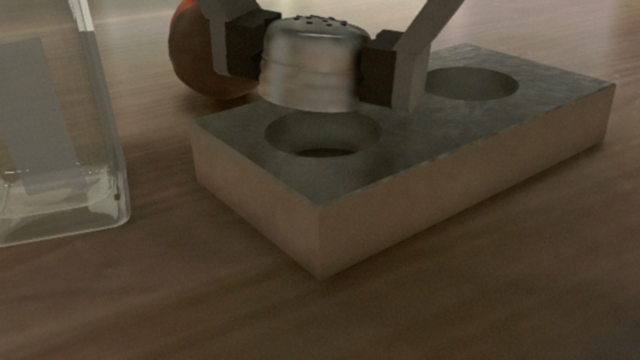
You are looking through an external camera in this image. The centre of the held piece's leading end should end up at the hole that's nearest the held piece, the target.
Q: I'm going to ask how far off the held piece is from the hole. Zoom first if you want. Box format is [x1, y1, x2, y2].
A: [200, 0, 470, 270]
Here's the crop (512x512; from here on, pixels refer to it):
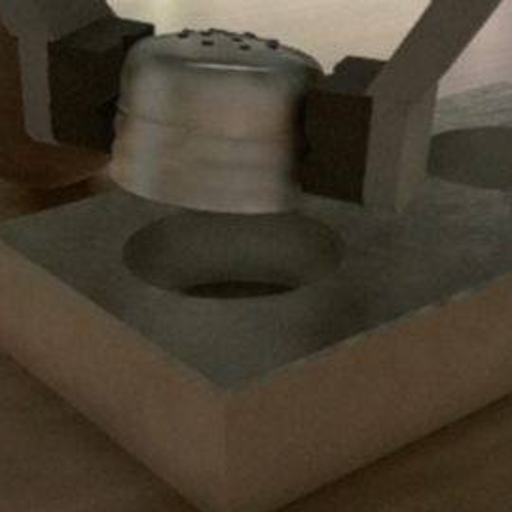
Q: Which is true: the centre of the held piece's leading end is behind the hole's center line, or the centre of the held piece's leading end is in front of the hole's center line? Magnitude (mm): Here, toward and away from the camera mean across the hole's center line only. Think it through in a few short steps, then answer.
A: Bottom at [214, 180], hole at [233, 248]
Gap along the axis ≈ 6.0 mm
Pushed straight in, it lands at [215, 216]
Its miss has a component of 32.2 px away from the viewer
Scale that way ≈ 2.59 px/mm
Offset = 32.2 / 2.59 = 12.4 mm
Answer: Behind, 12.4 mm
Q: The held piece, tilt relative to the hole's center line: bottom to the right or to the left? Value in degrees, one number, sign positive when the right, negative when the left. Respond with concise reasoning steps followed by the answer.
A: Bottom at [214, 180]
20 mm back along its center line: [227, 51]
If it were straight, that would be at [210, 53]
The difference has a component of 17.4 px to the right
At about 6.72 px/mm, that's 17.4 / 6.72 = 2.6 mm
Its top leans asin(2.6 / 20) = 7° that way, so its bottom points to the left
Answer: -7
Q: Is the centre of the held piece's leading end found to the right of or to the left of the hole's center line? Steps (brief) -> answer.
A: Bottom at [214, 180], hole at [233, 248]
Gap along the axis ≈ 6.0 mm
Pushed straight in, it lands at [215, 216]
Its miss has a component of 16.6 px to the left
Scale that way ≈ 6.48 px/mm
Offset = 16.6 / 6.48 = 2.6 mm
Answer: Left
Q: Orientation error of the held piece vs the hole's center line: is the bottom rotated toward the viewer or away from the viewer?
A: Toward
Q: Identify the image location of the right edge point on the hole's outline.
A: [345, 245]
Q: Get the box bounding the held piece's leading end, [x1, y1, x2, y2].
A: [110, 153, 318, 212]
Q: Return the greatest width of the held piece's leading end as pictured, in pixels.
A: 209 px
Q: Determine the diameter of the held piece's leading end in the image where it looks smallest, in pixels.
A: 56 px
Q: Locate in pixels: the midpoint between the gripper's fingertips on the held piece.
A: [221, 170]
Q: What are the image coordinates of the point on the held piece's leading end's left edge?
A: [110, 170]
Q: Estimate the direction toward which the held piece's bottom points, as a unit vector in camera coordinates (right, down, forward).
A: [-0.10, 0.91, 0.39]
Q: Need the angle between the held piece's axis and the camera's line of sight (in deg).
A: 75 degrees
